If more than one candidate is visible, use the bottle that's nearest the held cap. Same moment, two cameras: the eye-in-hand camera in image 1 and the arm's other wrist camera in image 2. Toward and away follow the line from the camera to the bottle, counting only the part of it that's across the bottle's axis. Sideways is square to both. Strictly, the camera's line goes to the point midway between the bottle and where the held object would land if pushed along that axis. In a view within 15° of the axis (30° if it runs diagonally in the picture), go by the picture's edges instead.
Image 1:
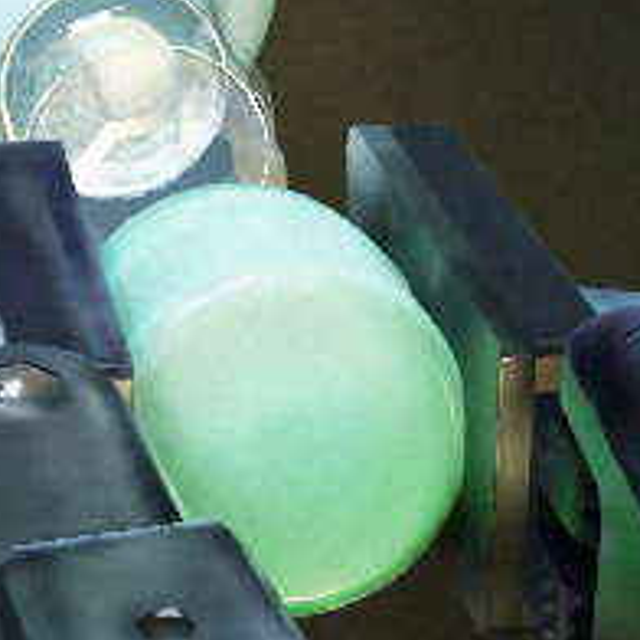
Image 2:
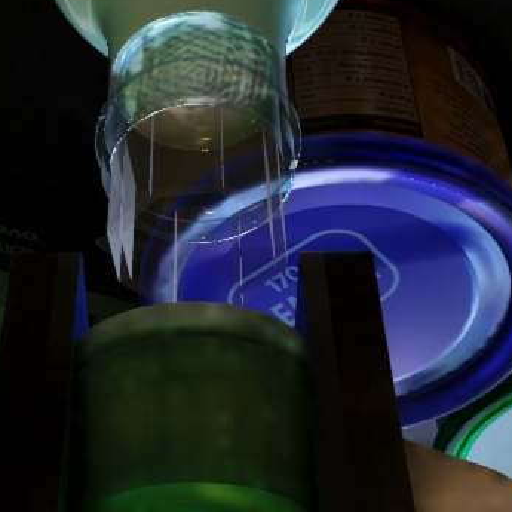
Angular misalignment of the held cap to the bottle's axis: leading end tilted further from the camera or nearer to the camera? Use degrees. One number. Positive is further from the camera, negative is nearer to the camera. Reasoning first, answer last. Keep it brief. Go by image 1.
If it were straight, the held cap would be seen about 30° from end-on
It's seen about 20° from end-on
Its tail end leans 30 - 20 = 10° nearer to the camera, so its leading end points further from the camera
Answer: 10
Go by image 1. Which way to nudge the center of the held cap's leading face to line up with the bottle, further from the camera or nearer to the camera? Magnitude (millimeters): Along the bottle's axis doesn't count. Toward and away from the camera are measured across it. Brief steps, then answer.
Image 1: leading end at [231, 351], bottle at [172, 223]
Image 2: leading end at [189, 371], bottle at [197, 250]
Let g be the gap along the axis, d the offset away from image 1's camera, and s the offset to the right in image 1
s ≈ 0.2 mm
In image 1 it looks 10.3 mm out along the axis: 0.44 g + 0.9 d = 10.3
In image 2 it looks 12.2 mm out along the axis: 0.69 g - 0.67 d + 0.28 s = 12.2
Solving: g = 19.5 mm, d = 1.9 mm
Answer: 1.9 mm nearer
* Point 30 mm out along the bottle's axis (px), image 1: [249, 400]
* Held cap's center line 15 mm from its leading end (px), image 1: [271, 419]
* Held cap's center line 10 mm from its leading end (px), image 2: [192, 461]
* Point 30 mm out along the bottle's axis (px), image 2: [199, 466]
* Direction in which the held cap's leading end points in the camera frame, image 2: [0.04, -0.77, 0.63]
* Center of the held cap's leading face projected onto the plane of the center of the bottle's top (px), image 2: [190, 239]
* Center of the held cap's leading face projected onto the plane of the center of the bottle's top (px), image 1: [182, 241]
